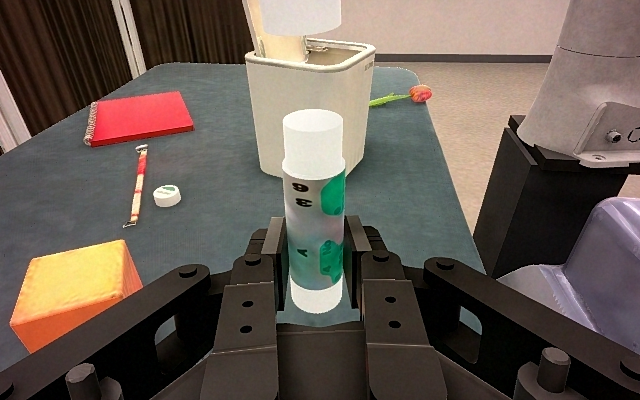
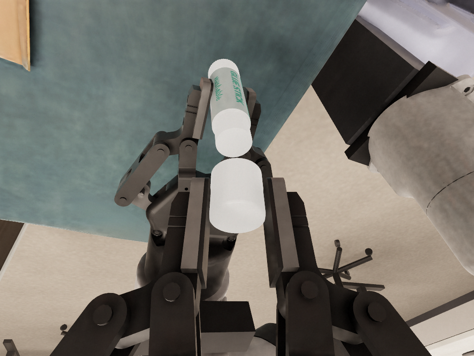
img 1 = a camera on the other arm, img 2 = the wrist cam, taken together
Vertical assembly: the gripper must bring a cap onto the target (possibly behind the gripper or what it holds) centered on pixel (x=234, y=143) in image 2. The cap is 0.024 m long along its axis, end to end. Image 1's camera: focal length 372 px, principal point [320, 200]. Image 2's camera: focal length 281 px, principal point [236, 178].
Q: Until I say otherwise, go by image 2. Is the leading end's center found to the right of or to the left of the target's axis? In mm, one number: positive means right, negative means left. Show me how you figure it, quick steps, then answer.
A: Leading end at [236, 175], target at [234, 143]
Gap along the axis ≈ 28.3 mm
Pushed straight on, it lands at [230, 138]
Its miss has a component of 2.3 px left
Scale that way ≈ 1.85 px/mm
Offset = 2.3 / 1.85 = 1.2 mm
Answer: -1.2
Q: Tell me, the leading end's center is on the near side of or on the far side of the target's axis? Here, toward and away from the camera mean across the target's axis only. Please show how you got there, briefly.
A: Image 2: leading end at [236, 175], target at [234, 143]
Image 1: leading end at [302, 25], target at [312, 119]
Let g be the gap along the axis, d the offset away from image 2's camera, and s the offset to the right in image 2
s ≈ -1.3 mm
In image 2 it looks 14.9 mm out along the axis: 0.63 g + 0.77 d = 14.9
In image 1 it looks 27.4 mm out along the axis: 0.93 g - 0.34 d + 0.15 s = 27.4
Solving: g = 28.3 mm, d = -3.8 mm
Answer: Near side
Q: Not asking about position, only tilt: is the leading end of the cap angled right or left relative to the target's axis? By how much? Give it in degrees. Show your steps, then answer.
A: Leading end at [236, 175]
20 mm back along its center line: [237, 211]
If it were straight, that would be at [241, 210]
The difference has a component of 4.2 px left
At about 2.39 px/mm, that's 4.2 / 2.39 = 1.8 mm
Its rear end leans asin(1.8 / 20) = 5° that way, so its leading end points right
Answer: Right, 5°
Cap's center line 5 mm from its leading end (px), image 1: [300, 7]
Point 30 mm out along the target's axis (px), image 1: [311, 21]
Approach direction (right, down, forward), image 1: [0.00, 0.83, 0.56]
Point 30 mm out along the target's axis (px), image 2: [240, 183]
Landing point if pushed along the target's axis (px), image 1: [304, 115]
